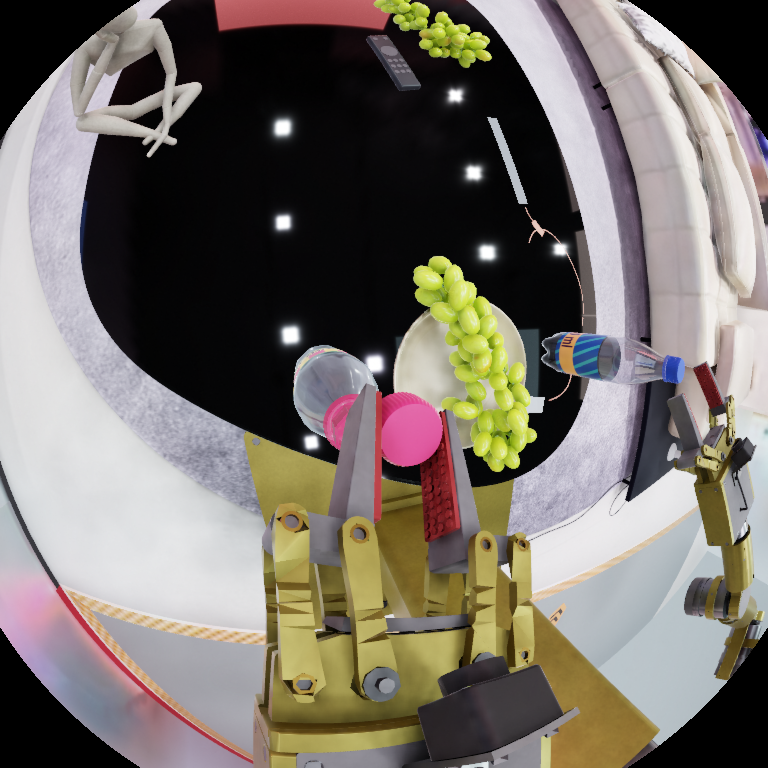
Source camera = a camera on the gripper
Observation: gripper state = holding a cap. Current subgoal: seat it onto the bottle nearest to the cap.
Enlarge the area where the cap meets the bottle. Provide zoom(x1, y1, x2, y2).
zoom(290, 310, 470, 490)
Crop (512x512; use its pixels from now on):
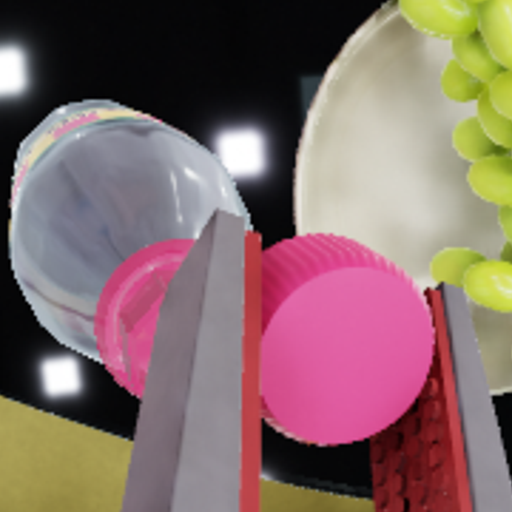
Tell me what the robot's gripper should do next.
Move the cap 17 mm left and 6 mm down in the image. Then slide it straight on.
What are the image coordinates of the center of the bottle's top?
(199, 353)
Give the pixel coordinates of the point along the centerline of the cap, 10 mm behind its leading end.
(334, 345)
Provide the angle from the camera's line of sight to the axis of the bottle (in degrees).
22
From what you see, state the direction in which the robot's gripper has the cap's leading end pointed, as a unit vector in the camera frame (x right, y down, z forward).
[-0.27, -0.18, 0.95]
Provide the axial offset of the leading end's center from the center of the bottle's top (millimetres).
9
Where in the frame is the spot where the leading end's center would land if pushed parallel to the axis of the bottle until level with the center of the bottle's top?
(295, 309)
